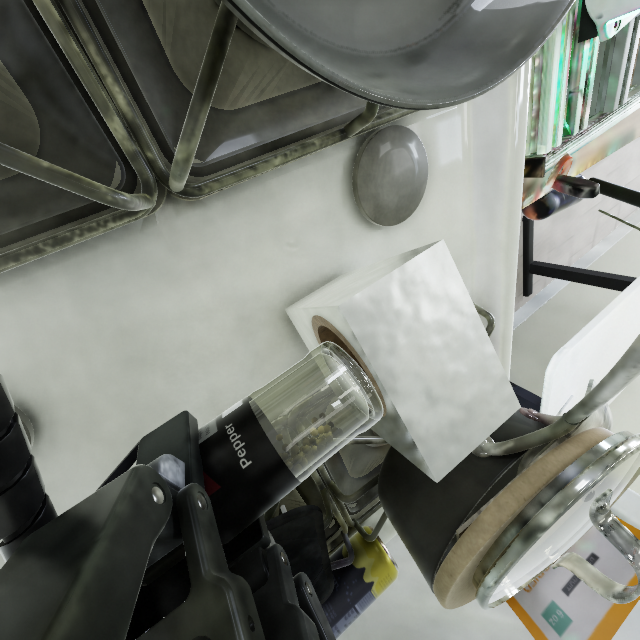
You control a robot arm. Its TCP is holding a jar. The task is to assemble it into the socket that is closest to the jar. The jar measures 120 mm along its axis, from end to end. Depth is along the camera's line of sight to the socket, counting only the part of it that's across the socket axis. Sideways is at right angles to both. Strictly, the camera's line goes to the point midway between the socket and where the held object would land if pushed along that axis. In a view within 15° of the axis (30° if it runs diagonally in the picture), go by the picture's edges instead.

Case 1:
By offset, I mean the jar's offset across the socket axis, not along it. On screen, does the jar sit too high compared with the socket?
No
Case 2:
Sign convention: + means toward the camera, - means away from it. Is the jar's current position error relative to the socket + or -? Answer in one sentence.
The error is +.
